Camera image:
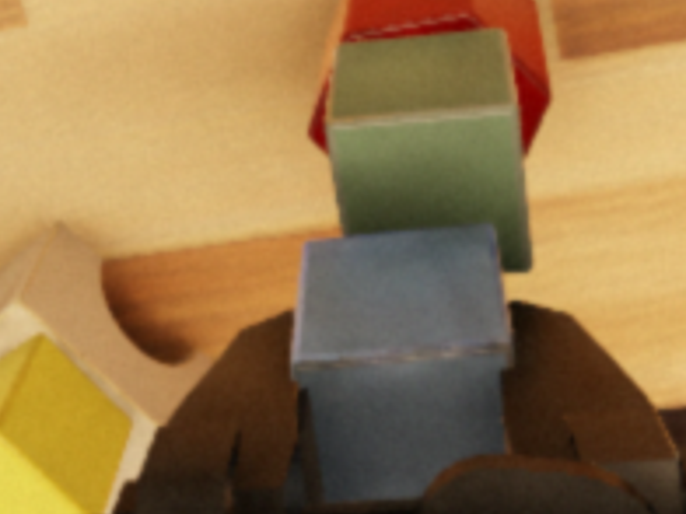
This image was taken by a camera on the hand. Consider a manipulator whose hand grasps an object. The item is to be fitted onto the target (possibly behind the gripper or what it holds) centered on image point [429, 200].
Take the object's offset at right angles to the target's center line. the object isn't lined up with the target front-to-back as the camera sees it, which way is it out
back, away from the camera
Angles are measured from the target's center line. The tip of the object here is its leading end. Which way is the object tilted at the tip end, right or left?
Left
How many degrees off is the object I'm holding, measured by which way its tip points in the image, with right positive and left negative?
-5°
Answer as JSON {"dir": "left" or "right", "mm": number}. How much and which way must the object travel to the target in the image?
{"dir": "right", "mm": 3.8}
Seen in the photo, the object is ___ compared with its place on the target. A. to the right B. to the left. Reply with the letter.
B
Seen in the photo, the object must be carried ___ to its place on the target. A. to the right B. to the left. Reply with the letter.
A
